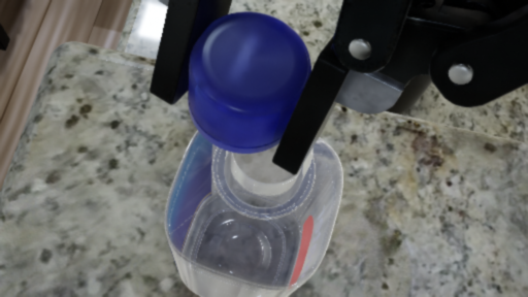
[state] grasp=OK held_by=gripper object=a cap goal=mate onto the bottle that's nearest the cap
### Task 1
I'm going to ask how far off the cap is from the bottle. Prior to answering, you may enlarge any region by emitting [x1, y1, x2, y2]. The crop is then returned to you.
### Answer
[120, 0, 390, 270]
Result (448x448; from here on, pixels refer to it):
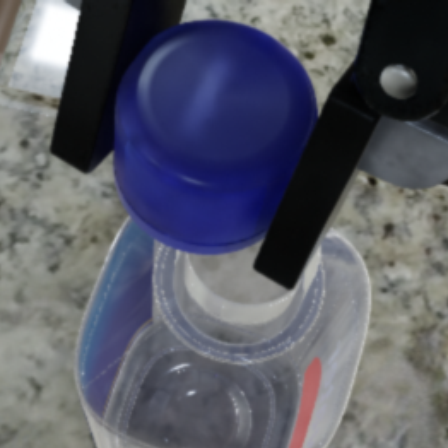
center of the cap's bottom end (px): (206, 170)
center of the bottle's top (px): (249, 244)
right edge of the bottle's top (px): (320, 259)
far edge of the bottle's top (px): (261, 179)
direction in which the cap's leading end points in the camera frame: [-0.12, 0.38, 0.92]
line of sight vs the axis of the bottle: 21°
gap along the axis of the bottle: 10.0 mm
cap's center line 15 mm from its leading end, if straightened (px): (211, 129)
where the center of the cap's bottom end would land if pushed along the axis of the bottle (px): (203, 194)
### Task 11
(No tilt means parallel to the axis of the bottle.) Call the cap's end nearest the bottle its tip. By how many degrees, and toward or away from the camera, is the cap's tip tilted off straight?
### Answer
3 degrees, toward the camera.
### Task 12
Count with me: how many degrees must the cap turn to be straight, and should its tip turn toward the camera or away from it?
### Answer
3 degrees, away from the camera.
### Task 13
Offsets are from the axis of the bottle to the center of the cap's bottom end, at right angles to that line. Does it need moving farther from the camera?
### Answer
No.
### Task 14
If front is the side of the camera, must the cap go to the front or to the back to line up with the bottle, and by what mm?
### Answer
To the front, 7.6 mm.
